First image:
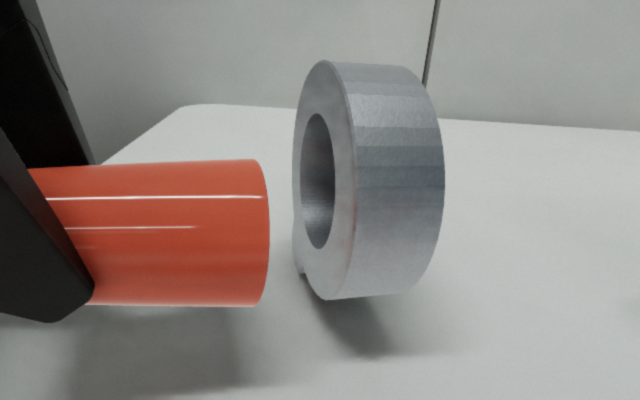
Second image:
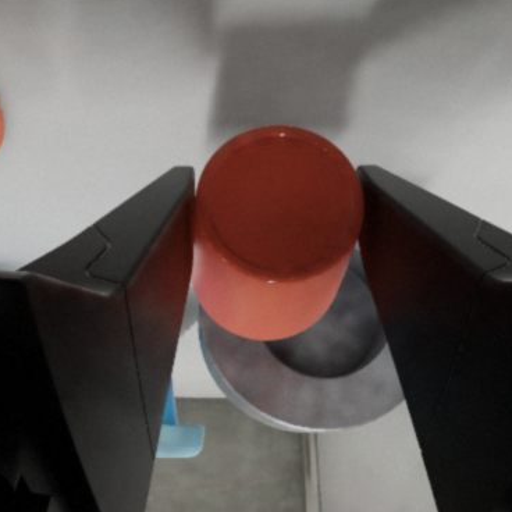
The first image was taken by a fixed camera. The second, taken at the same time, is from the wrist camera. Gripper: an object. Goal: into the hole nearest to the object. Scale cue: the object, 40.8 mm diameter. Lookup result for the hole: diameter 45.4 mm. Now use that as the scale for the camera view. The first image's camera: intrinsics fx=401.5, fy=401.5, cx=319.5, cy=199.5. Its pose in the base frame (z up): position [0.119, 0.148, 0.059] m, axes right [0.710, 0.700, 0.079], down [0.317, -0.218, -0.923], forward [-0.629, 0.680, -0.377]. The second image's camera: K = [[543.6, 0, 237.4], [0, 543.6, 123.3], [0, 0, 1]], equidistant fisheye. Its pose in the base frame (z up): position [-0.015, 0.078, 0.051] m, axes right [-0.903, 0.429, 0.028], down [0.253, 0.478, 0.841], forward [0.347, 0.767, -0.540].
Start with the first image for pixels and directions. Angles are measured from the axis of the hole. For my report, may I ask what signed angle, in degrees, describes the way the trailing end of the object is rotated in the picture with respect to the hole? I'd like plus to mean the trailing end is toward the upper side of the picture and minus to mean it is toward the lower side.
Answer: +2°
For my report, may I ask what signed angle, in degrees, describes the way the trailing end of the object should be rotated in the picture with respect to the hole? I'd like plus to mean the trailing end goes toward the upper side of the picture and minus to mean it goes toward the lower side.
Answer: -2°
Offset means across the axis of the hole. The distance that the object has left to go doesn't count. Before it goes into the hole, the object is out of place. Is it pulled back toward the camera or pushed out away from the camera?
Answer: Pulled back
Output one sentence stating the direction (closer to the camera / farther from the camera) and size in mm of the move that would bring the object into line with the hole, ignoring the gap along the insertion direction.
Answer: Move it 17.4 mm farther from the camera.
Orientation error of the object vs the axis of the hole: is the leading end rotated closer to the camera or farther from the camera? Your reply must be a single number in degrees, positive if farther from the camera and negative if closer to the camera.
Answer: 6
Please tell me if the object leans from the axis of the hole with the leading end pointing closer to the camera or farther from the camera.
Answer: Farther
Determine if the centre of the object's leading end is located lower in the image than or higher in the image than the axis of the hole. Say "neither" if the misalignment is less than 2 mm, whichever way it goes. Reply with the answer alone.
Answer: Lower
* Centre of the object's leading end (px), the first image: (251, 231)
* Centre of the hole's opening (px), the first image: (314, 181)
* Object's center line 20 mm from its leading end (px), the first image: (176, 232)
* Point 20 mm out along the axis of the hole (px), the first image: (255, 182)
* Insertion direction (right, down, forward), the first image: [0.96, -0.03, 0.27]
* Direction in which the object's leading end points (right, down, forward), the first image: [0.93, 0.01, 0.37]
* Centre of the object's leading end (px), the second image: (266, 265)
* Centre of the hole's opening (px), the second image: (326, 307)
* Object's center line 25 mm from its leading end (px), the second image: (271, 241)
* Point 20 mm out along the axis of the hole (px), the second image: (342, 290)
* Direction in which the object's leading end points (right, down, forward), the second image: [0.00, 0.47, 0.88]
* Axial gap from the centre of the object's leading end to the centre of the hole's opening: 23.5 mm
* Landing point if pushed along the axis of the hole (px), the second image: (255, 288)
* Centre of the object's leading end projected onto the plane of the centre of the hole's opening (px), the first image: (331, 227)
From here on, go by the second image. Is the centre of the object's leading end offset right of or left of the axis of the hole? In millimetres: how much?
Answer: 22.0 mm left
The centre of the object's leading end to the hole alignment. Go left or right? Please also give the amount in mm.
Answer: 22.0 mm right
